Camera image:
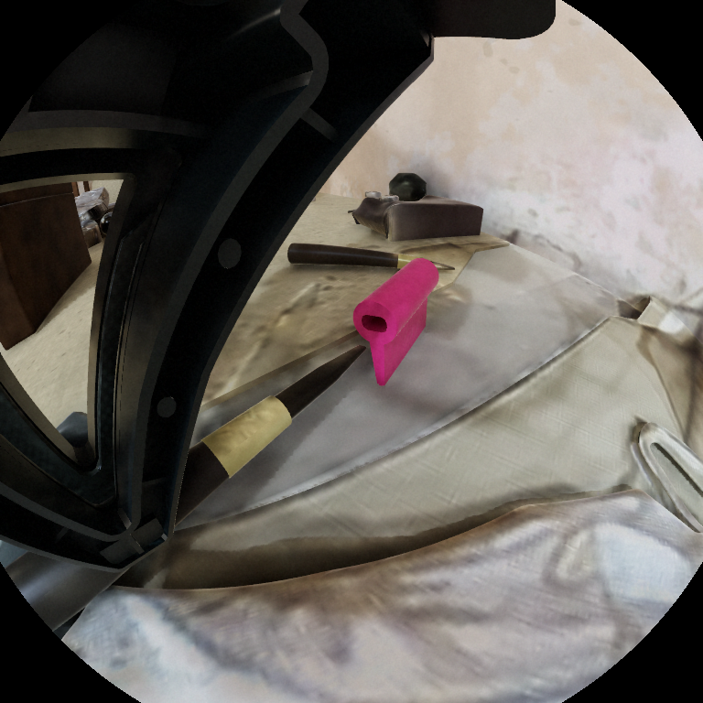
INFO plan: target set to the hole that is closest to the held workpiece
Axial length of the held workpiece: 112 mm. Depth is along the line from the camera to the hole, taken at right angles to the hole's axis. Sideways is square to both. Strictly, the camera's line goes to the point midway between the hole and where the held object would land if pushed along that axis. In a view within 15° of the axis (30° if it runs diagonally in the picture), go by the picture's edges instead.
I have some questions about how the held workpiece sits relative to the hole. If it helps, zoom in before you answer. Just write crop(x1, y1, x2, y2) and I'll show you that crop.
crop(270, 280, 400, 410)
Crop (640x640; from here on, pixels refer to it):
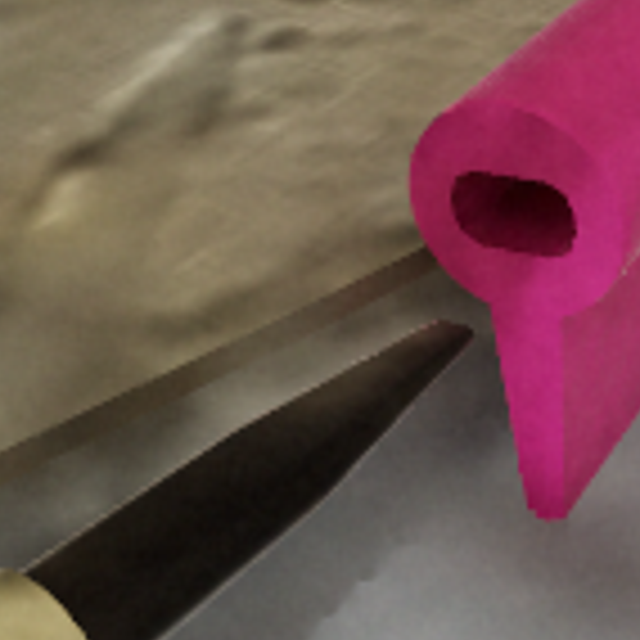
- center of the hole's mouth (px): [512, 214]
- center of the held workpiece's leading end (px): [454, 330]
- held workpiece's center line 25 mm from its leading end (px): [154, 561]
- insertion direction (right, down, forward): [0.52, -0.54, 0.67]
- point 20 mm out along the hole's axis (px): [329, 402]
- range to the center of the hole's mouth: 8.4 cm
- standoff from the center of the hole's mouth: 6 mm
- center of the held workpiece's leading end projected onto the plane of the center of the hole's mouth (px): [503, 277]
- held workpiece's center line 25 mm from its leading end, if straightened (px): [197, 605]
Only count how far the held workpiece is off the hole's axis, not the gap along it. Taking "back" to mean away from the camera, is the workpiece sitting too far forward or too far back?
too far back
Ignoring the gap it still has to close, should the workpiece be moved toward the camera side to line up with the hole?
Yes
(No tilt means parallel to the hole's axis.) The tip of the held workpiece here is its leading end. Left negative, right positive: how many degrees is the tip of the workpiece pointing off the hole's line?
7°
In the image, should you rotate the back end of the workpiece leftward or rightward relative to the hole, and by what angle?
Rightward, 7°
